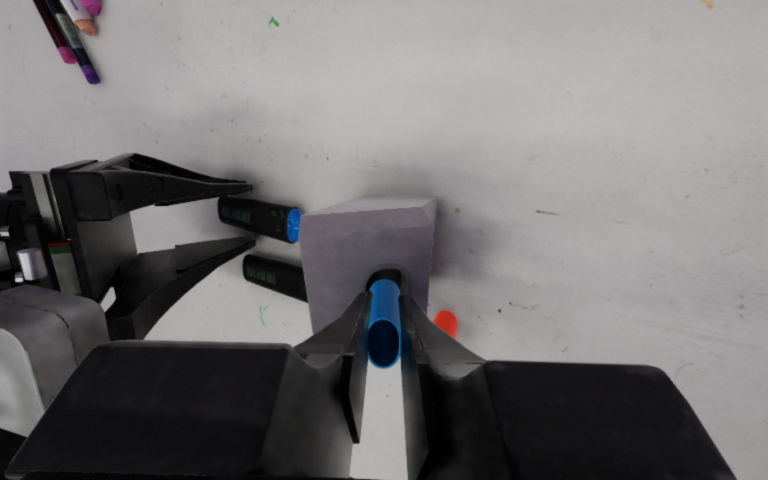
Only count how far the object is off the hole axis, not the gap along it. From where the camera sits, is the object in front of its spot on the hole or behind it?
behind
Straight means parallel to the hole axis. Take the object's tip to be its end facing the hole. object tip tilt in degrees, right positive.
9
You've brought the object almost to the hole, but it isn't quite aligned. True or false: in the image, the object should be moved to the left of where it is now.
False
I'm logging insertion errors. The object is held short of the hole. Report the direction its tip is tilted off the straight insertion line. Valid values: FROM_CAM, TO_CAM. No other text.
FROM_CAM
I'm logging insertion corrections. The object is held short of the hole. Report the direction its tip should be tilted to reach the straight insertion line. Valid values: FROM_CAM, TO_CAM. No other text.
TO_CAM
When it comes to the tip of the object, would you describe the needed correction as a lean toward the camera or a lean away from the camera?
Toward
